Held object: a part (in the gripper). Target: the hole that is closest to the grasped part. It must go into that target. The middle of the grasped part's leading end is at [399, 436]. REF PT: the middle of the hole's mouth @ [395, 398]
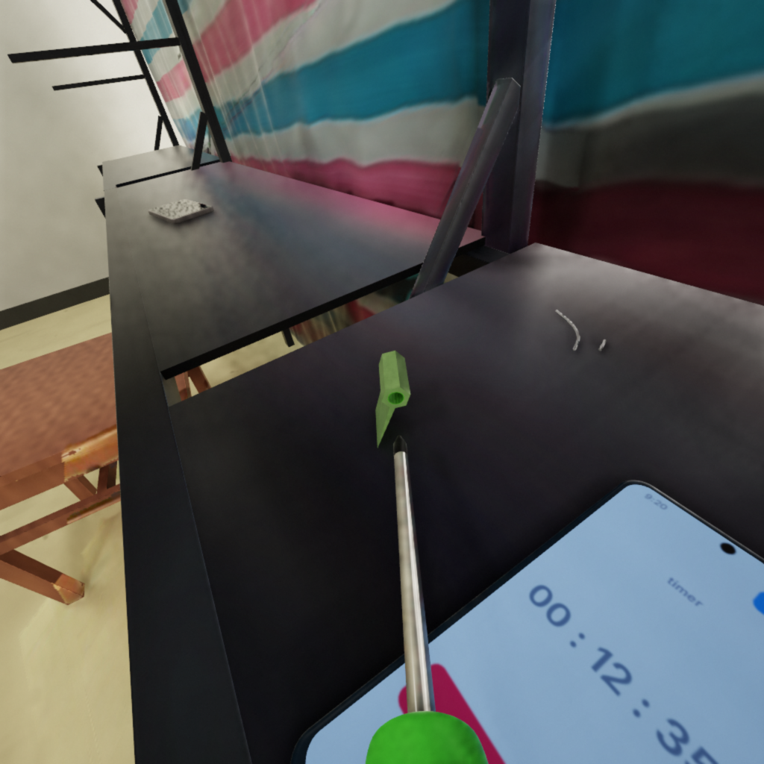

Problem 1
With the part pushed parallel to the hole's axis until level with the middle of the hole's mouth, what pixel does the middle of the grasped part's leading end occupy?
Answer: [395, 406]

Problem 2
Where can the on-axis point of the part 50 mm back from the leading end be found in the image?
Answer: [405, 517]

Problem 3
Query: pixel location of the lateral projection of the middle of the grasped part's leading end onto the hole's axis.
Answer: [399, 427]

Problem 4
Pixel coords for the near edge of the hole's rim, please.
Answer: [395, 392]

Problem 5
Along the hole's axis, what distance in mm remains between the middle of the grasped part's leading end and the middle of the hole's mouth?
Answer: 19.8 mm

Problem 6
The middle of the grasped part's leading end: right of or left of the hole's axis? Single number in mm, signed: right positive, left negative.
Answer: -0.5

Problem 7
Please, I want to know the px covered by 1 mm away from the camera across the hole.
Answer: 1.5

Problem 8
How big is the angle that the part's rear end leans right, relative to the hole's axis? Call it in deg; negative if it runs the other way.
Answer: -1

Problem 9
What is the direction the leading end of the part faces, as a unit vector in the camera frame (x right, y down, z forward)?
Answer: [0.00, -0.41, 0.91]

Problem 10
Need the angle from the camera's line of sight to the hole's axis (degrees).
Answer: 42°

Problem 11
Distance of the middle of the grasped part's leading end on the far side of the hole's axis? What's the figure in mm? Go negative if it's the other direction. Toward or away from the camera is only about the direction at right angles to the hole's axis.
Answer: 5.6

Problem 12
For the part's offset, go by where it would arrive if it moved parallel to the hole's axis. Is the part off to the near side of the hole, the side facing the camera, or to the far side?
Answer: far

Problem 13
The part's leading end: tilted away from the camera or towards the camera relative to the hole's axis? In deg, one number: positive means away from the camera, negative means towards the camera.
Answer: 15

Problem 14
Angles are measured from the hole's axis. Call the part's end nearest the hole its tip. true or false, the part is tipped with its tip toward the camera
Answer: false
